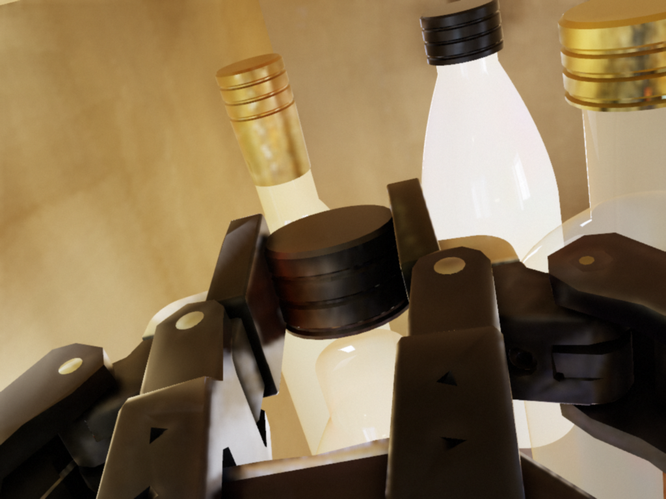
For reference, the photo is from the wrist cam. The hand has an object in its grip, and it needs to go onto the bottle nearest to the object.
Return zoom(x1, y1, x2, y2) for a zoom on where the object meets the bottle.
zoom(160, 89, 570, 499)
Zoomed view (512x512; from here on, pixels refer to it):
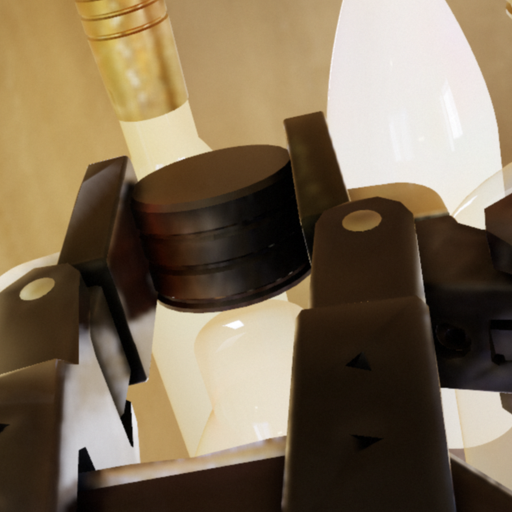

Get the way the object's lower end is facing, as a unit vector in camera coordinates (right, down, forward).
[0.24, 0.92, 0.30]

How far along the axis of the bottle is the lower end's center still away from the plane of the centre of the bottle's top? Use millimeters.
25 mm

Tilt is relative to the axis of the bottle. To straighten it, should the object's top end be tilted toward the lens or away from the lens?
Toward the lens, 8 degrees.

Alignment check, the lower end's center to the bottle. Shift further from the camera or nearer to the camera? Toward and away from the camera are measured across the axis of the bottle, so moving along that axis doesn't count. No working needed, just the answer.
Further

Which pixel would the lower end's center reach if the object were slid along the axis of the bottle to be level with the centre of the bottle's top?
(266, 380)

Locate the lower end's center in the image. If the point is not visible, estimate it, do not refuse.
(235, 272)

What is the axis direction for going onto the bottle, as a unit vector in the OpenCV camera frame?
[0.25, 0.87, 0.43]

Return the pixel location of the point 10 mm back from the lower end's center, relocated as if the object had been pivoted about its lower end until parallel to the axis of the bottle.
(221, 223)

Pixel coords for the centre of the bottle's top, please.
(252, 335)

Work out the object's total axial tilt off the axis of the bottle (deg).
8
